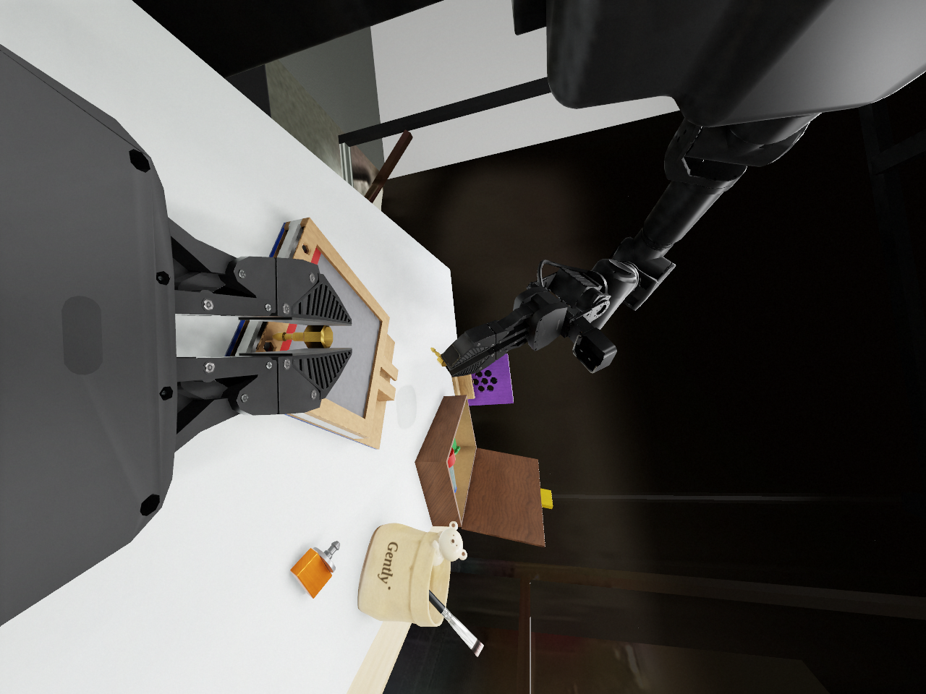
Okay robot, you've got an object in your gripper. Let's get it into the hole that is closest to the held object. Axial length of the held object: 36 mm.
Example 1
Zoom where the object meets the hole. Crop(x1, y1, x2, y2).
crop(240, 280, 340, 380)
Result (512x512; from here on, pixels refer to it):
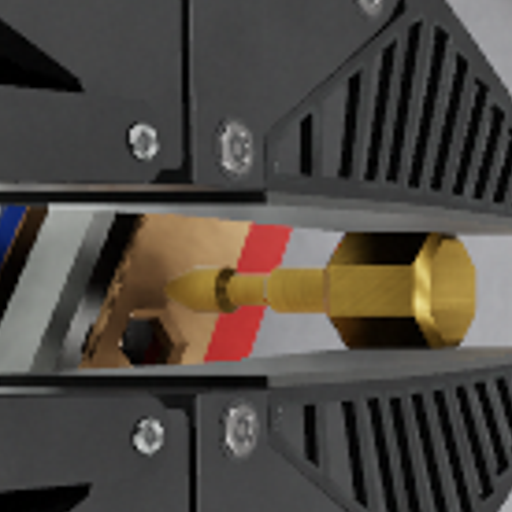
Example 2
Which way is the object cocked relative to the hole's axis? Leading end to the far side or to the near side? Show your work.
Leading end at [169, 290]
30 mm back along its center line: [402, 290]
If it were straight, that would be at [374, 264]
The difference has a component of 28.6 px to the far side
At about 5.47 px/mm, that's 28.6 / 5.47 = 5.2 mm
Its back end leans asin(5.2 / 30) = 10° that way, so its leading end points to the near side
Answer: Near side
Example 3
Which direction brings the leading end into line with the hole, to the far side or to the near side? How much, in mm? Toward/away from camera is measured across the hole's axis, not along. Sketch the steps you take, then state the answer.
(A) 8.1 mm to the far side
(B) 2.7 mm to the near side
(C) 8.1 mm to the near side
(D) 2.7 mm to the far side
Leading end at [169, 290], hole at [154, 344]
Gap along the axis ≈ 1.1 mm
Pushed straight in, it lands at [162, 290]
Its miss has a component of 17.8 px to the far side
Scale that way ≈ 6.54 px/mm
Offset = 17.8 / 6.54 = 2.7 mm
Answer: B
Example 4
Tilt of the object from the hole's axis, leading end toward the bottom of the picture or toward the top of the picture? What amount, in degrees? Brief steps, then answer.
Leading end at [169, 290]
30 mm back along its center line: [402, 290]
If it were straight, that would be at [374, 264]
The difference has a component of 28.9 px toward the bottom of the picture
At about 8.03 px/mm, that's 28.9 / 8.03 = 3.6 mm
Its back end leans asin(3.6 / 30) = 7° that way, so its leading end points toward the top of the picture
Answer: 7° up
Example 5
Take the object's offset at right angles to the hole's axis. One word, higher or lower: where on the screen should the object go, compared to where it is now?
lower
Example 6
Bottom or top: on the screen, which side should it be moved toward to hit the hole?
bottom
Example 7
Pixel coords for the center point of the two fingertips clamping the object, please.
[464, 290]
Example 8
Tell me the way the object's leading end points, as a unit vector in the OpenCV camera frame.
[-1.00, 0.00, 0.03]
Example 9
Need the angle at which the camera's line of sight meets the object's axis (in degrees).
56
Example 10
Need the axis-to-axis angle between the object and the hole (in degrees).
12
